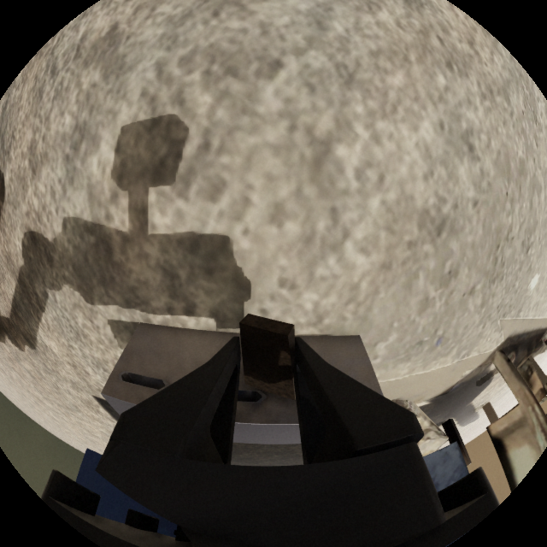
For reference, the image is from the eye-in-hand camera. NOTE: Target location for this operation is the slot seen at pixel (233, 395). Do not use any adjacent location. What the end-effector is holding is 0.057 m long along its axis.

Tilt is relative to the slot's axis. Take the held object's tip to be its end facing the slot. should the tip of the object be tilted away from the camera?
yes
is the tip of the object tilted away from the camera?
no
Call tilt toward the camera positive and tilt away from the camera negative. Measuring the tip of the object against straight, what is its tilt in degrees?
+4°
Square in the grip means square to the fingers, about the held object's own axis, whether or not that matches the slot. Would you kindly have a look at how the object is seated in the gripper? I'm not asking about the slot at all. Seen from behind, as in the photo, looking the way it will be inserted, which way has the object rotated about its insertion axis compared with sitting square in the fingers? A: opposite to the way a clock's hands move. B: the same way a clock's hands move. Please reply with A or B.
B
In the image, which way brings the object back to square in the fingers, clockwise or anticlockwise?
anticlockwise
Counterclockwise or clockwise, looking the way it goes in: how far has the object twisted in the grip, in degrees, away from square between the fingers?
clockwise, 24 degrees
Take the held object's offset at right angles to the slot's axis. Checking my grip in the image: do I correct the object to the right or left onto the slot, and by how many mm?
Left, 23 mm
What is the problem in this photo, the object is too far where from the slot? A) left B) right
B
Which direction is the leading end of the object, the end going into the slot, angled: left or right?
right
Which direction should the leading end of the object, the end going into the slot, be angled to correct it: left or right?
left
